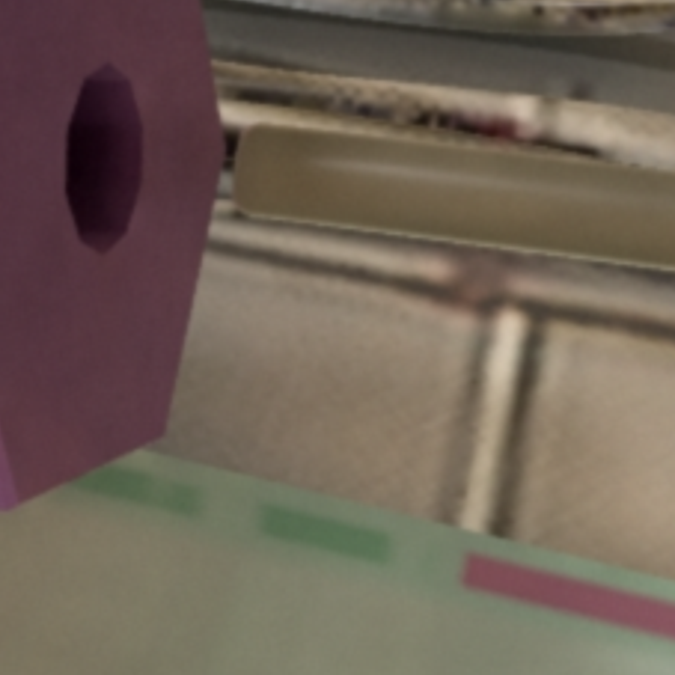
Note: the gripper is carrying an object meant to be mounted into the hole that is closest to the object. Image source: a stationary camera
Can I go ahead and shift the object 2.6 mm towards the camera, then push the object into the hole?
Not yet. Tilt the object's rear end 5 degrees up in the image and 11 degrees towards the camera, pivoting on its leading end. Then make that move, and guide it straight in.
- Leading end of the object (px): (239, 167)
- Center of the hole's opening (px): (105, 158)
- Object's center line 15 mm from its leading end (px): (501, 199)
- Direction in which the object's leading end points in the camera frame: [-0.98, -0.12, 0.13]
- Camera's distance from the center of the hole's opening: 10.5 cm
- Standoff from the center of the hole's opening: 7.2 mm
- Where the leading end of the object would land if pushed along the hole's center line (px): (123, 162)
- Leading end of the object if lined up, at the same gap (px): (225, 163)
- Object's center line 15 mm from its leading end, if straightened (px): (498, 177)
